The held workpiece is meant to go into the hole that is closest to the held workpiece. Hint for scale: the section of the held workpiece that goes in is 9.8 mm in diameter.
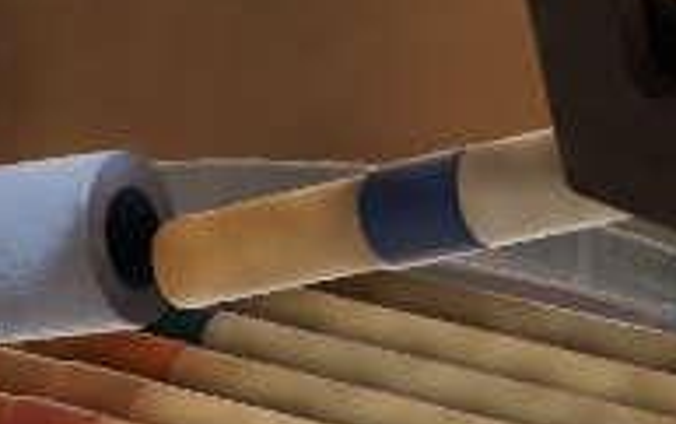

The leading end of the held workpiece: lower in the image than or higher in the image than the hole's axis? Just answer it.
Lower
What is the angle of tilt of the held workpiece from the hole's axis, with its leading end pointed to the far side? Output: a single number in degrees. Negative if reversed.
0
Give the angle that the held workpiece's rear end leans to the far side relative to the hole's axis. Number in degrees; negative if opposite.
0
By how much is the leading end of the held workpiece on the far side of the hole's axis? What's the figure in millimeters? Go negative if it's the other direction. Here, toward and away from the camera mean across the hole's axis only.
0.3
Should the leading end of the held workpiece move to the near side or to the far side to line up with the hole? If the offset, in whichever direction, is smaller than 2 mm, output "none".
none
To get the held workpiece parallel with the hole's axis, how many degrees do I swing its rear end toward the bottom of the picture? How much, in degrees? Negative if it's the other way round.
5
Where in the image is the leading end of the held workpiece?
(173, 265)
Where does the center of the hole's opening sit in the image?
(134, 238)
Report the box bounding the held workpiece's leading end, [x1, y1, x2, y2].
[148, 221, 198, 310]
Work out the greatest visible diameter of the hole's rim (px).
105
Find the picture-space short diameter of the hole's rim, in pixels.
56
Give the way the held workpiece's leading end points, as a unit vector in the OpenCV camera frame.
[-0.85, 0.17, 0.50]
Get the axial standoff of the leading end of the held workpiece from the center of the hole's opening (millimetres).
4.4
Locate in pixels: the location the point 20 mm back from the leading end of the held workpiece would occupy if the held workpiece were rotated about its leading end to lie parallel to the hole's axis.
(335, 246)
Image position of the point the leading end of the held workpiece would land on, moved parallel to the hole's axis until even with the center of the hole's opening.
(139, 269)
